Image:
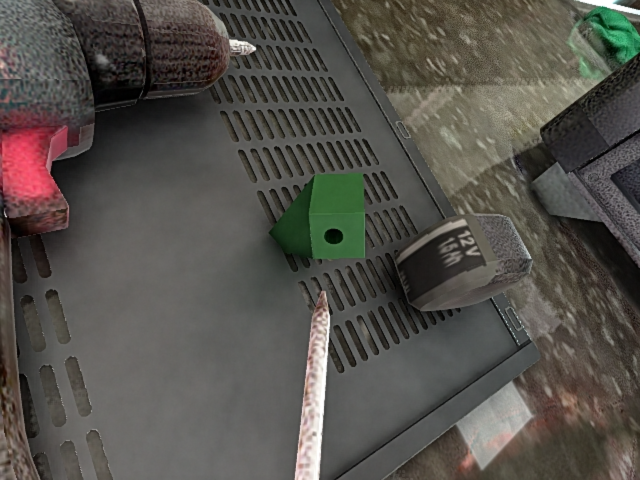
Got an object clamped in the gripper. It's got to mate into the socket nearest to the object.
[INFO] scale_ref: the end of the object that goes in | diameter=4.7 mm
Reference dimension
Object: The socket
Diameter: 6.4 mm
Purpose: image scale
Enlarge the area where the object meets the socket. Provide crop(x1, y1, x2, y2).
crop(210, 210, 440, 440)
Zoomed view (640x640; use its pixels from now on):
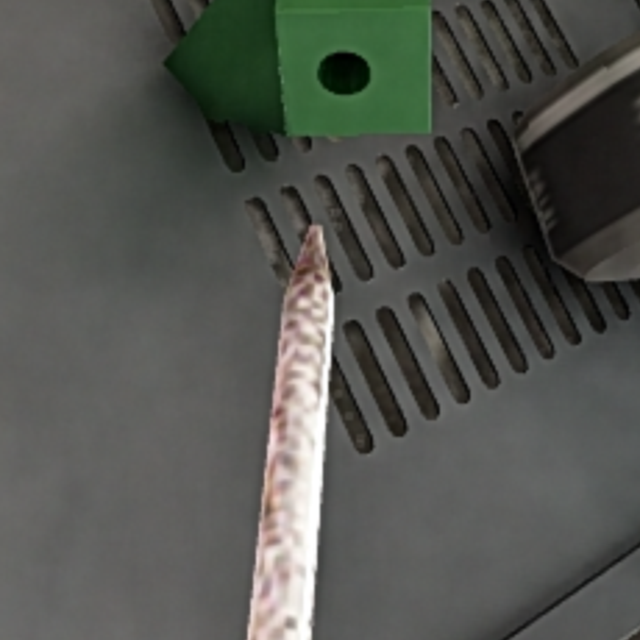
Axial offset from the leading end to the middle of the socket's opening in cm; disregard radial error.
2.67 cm
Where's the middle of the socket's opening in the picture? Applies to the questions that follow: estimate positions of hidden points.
(344, 73)
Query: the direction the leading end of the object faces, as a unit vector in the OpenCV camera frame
[0.08, -0.67, 0.74]
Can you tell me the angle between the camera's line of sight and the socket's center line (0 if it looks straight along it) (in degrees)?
35°
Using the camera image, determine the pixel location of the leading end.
(315, 228)
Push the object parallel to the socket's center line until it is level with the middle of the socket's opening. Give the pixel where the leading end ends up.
(328, 75)
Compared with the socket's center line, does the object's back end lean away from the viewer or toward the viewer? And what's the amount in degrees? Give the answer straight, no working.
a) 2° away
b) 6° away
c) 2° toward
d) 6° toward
b
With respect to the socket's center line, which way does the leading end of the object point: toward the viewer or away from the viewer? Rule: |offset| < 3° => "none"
Toward
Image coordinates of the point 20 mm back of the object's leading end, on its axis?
(300, 398)
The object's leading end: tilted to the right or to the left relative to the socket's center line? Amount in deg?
0°
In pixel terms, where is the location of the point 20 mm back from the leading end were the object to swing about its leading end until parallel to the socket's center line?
(302, 383)
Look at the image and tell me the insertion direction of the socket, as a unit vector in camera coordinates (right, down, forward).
[0.06, -0.58, 0.81]
